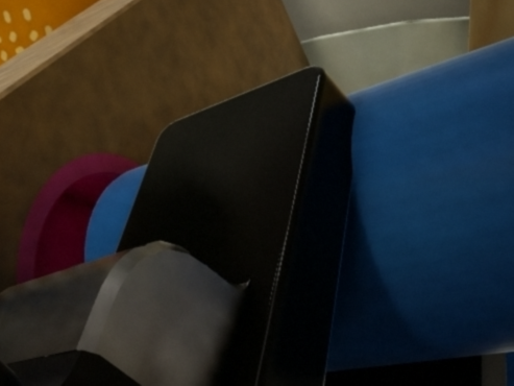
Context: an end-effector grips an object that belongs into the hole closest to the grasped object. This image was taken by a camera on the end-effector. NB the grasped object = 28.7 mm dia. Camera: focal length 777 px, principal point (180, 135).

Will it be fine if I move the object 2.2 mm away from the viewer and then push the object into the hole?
No. That move goes the wrong way. Tilt the object's back end 4° toward the bottom of the picture, pivoting on its leading end. Shift the object 2.2 mm toward the viewer. Then guide it straight in.

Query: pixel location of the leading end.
(160, 274)

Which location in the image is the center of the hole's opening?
(119, 282)

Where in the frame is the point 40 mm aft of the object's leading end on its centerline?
(452, 208)

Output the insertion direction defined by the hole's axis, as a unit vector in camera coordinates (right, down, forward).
[-0.78, 0.20, 0.59]

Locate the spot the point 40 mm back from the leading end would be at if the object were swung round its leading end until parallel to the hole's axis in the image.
(462, 237)

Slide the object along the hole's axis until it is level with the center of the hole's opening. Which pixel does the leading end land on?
(130, 278)

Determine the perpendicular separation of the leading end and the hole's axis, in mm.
2.2 mm
